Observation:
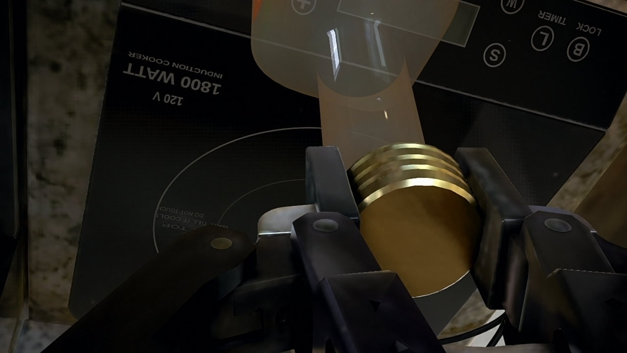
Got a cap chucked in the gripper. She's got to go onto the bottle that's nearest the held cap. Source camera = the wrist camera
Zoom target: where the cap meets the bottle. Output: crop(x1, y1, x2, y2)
crop(230, 73, 510, 353)
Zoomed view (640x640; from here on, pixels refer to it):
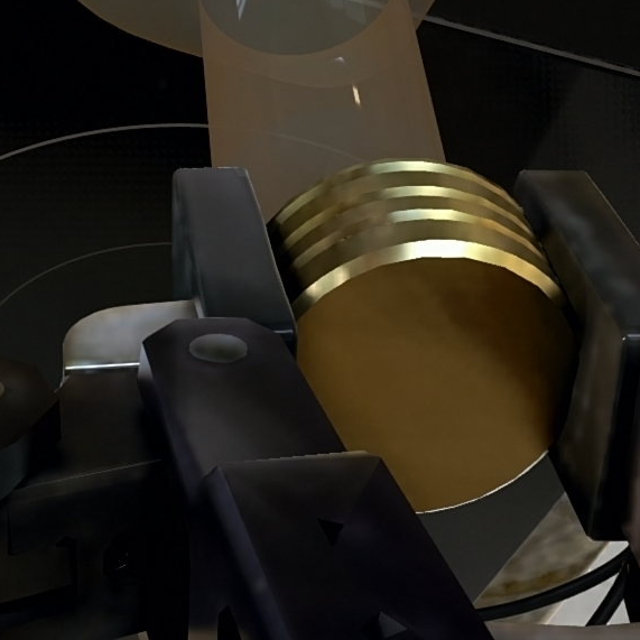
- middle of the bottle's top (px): (335, 223)
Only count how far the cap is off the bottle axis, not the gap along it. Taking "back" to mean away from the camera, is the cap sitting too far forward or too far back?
too far back
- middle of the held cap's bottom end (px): (391, 292)
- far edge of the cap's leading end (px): (412, 412)
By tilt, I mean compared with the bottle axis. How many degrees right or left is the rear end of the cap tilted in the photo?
4° right.
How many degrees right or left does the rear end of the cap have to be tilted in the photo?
4° left.
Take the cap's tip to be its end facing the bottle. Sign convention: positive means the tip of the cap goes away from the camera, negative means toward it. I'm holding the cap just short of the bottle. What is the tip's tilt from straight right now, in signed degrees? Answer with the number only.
13
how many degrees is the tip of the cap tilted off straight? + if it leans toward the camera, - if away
-13°
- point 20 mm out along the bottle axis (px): (358, 369)
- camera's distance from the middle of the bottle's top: 16.7 cm
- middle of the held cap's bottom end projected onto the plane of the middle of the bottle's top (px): (379, 229)
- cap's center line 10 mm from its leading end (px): (409, 349)
